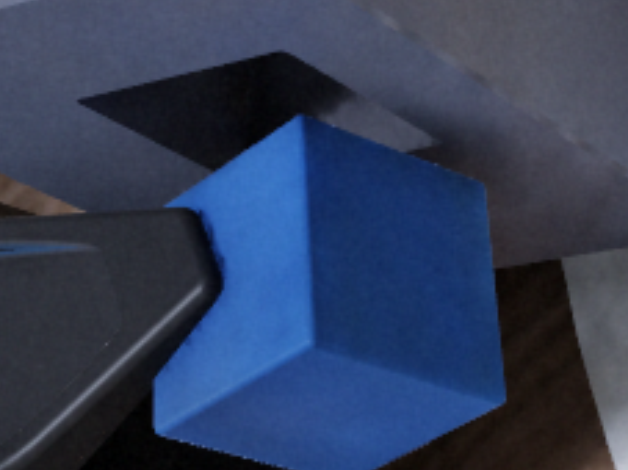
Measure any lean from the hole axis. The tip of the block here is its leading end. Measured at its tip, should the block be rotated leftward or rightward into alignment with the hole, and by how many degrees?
Rightward, 6.2°

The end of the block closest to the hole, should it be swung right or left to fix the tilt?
It should be swung right.

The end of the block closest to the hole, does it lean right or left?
It leans left.

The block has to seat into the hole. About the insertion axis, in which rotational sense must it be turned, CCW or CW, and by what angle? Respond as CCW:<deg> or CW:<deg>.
CW:13.9

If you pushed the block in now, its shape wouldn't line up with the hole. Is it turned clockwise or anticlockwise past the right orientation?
It's turned anticlockwise past it.

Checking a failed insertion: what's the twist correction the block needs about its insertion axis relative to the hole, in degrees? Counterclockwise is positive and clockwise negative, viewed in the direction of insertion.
-13.9°

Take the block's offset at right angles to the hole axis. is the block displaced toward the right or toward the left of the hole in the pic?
toward the right

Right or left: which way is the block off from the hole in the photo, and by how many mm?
Right, 6.8 mm

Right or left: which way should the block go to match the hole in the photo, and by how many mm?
Left, 6.8 mm

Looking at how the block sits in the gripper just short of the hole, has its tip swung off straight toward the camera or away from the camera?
Its tip has swung 9.4° away from the camera.

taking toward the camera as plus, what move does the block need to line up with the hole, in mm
+6.2 mm

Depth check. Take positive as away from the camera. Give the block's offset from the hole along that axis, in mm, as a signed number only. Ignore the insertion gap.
+6.2

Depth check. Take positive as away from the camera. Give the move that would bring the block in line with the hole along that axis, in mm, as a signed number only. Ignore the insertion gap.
-6.2
